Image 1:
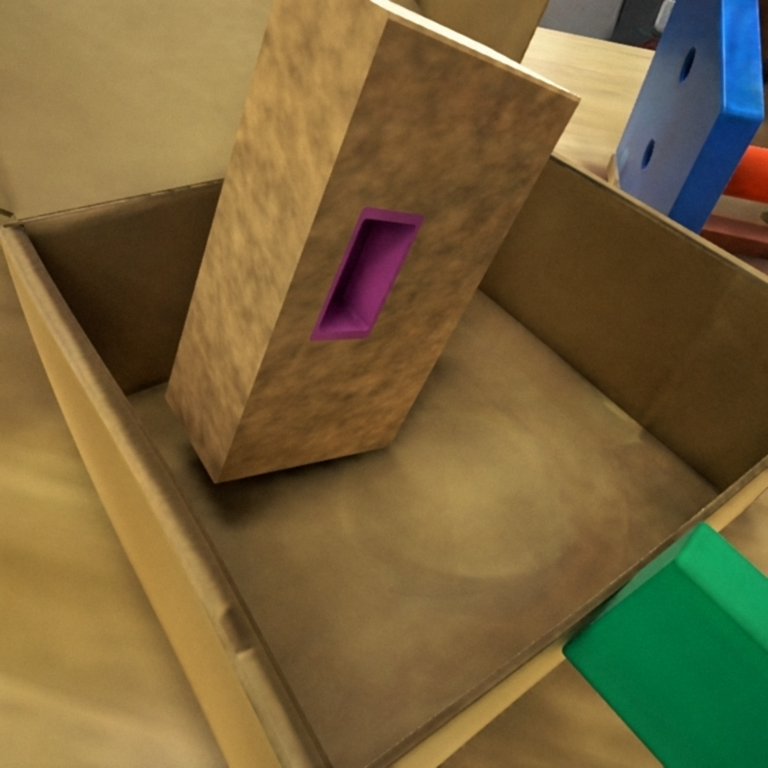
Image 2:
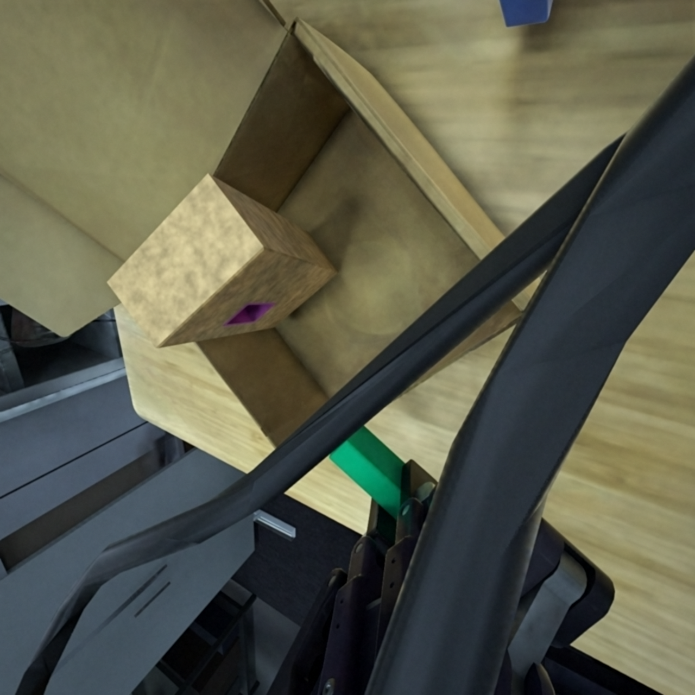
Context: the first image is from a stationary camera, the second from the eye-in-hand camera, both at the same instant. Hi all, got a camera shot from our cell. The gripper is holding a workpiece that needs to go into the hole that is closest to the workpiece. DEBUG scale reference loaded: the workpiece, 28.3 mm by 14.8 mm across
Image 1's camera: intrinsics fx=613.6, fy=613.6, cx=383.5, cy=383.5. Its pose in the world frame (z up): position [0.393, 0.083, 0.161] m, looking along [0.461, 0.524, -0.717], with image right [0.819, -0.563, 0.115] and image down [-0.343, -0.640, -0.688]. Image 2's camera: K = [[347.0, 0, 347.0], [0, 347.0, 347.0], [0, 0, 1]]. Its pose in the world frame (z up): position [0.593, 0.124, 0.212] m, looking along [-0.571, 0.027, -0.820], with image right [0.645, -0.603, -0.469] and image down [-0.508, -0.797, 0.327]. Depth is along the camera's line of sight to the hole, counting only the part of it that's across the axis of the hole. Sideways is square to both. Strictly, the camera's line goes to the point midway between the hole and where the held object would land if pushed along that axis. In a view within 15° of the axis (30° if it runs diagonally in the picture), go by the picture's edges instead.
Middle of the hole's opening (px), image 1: (366,279)
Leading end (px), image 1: (628,586)
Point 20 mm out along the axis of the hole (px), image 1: (417,331)
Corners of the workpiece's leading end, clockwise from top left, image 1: (592,608), (704,517), (676,558), (557,652)
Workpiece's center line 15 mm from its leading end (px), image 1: (707,665)
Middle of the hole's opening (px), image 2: (251,313)
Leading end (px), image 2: (342,436)
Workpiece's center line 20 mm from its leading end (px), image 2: (369,461)
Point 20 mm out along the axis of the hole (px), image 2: (273,343)
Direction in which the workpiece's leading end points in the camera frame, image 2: [-0.74, -0.68, -0.01]
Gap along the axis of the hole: 82.6 mm
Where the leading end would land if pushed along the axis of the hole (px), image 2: (252,315)
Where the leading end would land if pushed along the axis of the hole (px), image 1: (351,295)

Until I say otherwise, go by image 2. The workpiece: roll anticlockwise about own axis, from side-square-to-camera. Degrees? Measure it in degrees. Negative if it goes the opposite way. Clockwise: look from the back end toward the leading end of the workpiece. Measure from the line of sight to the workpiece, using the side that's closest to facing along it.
+28

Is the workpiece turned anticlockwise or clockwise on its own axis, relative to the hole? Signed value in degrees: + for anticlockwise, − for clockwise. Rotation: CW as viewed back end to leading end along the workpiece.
+2

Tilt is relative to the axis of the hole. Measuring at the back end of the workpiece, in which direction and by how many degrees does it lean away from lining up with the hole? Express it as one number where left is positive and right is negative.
-10°

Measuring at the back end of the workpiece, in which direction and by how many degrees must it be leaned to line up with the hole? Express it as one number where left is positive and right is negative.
+10°

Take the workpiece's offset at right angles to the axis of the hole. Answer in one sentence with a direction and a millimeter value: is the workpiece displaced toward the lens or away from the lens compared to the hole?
It is displaced 4.8 mm away from the lens.

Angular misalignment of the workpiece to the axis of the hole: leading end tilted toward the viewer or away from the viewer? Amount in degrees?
0°

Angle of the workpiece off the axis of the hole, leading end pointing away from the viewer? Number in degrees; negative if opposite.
0

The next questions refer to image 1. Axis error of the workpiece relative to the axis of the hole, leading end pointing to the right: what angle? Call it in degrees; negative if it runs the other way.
-1
